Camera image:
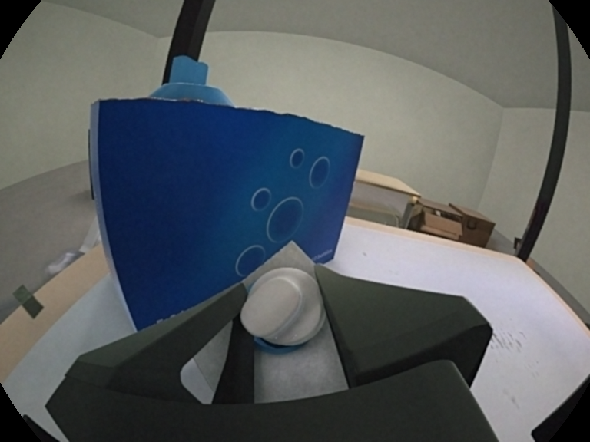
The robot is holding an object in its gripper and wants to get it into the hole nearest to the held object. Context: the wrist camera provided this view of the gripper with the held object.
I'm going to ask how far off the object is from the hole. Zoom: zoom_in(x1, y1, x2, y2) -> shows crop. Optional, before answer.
zoom_in(200, 260, 360, 420)
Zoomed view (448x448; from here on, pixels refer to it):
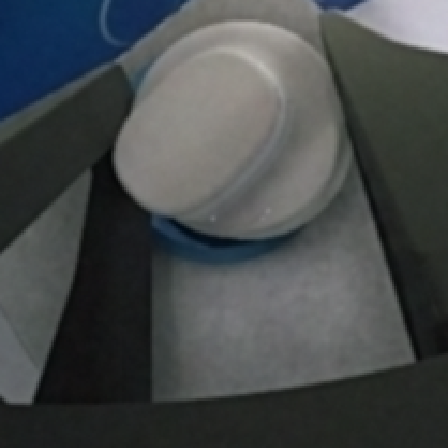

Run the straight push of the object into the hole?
No. Shift the object 6.5 mm to the left. Then slide it straight in.
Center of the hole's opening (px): (216, 145)
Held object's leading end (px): (252, 139)
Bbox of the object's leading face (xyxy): [157, 46, 352, 238]
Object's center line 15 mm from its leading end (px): (230, 122)
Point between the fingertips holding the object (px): (229, 72)
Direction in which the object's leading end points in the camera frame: [0.19, 0.52, 0.83]
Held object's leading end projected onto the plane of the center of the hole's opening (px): (253, 141)
